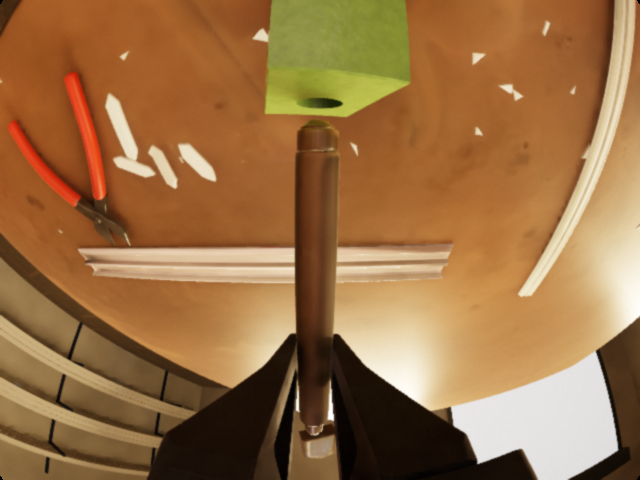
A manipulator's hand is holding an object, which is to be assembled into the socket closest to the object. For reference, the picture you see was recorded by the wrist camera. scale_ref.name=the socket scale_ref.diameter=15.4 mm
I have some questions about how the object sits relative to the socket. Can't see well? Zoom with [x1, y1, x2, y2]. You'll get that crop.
[230, 60, 480, 310]
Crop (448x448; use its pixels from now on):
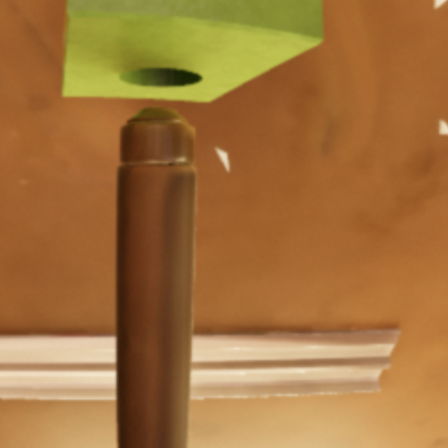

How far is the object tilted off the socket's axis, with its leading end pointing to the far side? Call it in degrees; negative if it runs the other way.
-1.3

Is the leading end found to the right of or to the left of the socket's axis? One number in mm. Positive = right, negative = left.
0

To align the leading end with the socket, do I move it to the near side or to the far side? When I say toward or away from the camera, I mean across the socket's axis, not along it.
far side

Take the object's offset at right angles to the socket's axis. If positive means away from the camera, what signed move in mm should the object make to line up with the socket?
+5 mm
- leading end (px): [157, 109]
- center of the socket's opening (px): [160, 78]
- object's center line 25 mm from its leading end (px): [155, 248]
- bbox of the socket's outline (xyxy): [118, 67, 202, 86]
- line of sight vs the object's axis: 81.3°
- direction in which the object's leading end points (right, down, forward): [0.02, -0.96, -0.28]
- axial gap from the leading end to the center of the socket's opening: 7 mm
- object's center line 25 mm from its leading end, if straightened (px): [155, 248]
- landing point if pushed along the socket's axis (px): [158, 72]
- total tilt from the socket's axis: 1.3°
